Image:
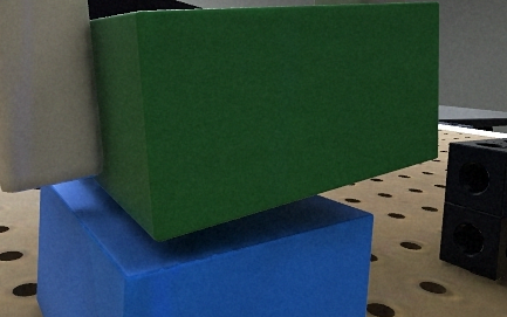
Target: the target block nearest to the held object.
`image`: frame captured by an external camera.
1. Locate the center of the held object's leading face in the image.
(236, 156)
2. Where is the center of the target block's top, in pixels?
(188, 193)
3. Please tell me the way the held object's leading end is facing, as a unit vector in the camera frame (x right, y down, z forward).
[0.06, 0.99, 0.14]
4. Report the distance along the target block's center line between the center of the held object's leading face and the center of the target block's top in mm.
8.5 mm
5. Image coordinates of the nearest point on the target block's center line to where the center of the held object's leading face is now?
(190, 155)
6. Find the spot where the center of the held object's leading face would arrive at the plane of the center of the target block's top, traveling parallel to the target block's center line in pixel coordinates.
(233, 193)
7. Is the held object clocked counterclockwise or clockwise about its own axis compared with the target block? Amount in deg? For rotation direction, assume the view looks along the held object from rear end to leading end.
clockwise, 5.5°
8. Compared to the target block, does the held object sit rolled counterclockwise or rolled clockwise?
clockwise
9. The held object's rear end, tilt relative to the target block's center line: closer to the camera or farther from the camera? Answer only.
closer
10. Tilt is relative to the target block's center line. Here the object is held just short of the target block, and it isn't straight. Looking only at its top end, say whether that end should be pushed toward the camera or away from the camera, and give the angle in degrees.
Away from the camera, 4.7°
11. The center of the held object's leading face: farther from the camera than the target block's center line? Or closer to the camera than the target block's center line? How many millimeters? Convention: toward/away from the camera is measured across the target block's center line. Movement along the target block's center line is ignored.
farther, 1.9 mm
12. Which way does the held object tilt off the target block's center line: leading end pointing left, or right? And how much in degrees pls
right, 6.7°
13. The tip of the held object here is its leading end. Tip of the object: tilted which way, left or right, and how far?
6.7° to the right
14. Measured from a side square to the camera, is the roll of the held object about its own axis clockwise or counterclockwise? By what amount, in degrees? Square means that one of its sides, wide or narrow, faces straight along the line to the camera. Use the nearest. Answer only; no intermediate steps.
counterclockwise, 30.2°
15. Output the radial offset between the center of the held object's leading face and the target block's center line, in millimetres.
10.3 mm
